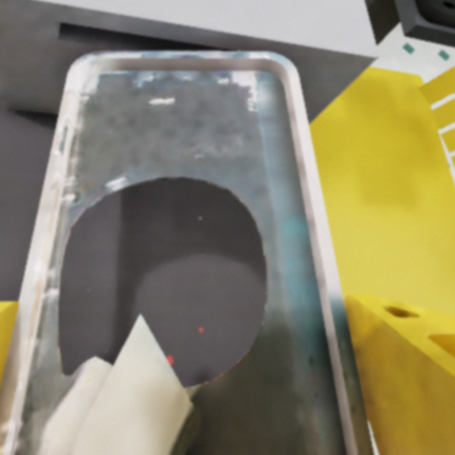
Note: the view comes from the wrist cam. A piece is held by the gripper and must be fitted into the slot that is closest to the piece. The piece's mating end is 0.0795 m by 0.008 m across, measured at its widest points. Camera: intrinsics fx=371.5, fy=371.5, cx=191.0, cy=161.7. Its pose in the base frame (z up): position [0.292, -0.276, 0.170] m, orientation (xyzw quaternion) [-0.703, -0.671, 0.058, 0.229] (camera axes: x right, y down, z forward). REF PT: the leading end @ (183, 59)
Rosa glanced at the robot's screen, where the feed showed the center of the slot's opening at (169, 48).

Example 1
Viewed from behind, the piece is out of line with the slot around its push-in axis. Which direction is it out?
Counterclockwise
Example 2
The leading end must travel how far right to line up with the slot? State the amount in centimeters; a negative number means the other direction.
-0.5
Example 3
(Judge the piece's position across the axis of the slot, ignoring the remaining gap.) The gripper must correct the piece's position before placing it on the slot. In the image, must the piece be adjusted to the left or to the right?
To the left
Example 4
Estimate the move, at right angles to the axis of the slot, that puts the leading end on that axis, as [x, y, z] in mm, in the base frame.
[-0.5, -5.3, -1.1]
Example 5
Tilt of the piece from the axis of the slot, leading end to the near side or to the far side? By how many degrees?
far side, 6°
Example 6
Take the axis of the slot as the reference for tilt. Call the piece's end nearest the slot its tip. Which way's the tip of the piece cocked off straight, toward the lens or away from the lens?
Away
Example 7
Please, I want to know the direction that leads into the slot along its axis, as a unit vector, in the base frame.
[-1.00, 0.09, 0.00]
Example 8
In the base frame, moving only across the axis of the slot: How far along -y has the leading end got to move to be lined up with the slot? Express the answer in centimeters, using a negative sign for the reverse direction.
+0.5
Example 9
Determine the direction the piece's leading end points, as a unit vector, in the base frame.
[-0.99, 0.11, -0.10]
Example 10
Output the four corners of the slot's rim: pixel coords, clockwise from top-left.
(55, 21), (273, 56), (264, 70), (57, 39)
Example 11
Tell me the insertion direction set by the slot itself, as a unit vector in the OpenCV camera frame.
[0.00, -0.91, 0.41]
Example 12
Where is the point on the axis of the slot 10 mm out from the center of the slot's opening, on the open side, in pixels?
(168, 69)
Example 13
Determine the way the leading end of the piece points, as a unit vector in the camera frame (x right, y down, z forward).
[-0.01, -0.87, 0.50]
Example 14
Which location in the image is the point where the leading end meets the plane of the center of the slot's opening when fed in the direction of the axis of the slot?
(183, 48)
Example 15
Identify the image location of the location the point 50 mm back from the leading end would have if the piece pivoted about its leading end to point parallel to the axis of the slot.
(182, 186)
